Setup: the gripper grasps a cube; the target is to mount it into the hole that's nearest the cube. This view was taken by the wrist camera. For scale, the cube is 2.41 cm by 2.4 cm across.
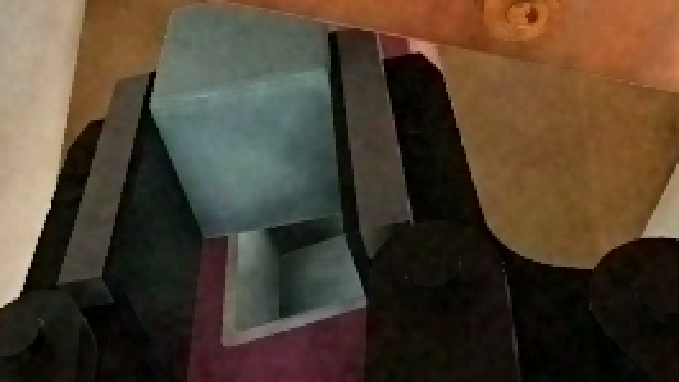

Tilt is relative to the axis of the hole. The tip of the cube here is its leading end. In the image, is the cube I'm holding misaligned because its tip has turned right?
No
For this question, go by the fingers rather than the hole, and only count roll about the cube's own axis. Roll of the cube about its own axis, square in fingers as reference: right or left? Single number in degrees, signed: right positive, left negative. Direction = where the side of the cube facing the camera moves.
0.2
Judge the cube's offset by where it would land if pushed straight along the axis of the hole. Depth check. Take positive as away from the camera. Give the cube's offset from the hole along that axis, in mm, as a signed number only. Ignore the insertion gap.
+6.8
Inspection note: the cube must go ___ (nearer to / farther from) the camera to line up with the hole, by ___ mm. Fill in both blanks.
Nearer to, 6.8 mm
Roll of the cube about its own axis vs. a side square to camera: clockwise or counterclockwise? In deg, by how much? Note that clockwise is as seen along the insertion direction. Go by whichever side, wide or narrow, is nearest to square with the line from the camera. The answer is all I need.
Clockwise, 13.4°
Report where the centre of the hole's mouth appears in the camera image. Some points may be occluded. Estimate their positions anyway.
(316, 232)
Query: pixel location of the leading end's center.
(286, 167)
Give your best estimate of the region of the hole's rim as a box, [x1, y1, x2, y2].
[233, 144, 412, 333]
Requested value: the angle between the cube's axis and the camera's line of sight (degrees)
50.3°
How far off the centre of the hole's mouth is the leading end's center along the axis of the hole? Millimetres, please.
7.2 mm
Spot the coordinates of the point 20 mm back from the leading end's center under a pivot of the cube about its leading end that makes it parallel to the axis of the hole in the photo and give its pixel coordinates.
(226, 65)
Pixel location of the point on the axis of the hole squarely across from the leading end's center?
(296, 197)
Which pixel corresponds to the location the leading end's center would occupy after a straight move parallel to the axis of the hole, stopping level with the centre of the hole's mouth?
(306, 200)
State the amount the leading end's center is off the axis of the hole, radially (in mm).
6.9 mm
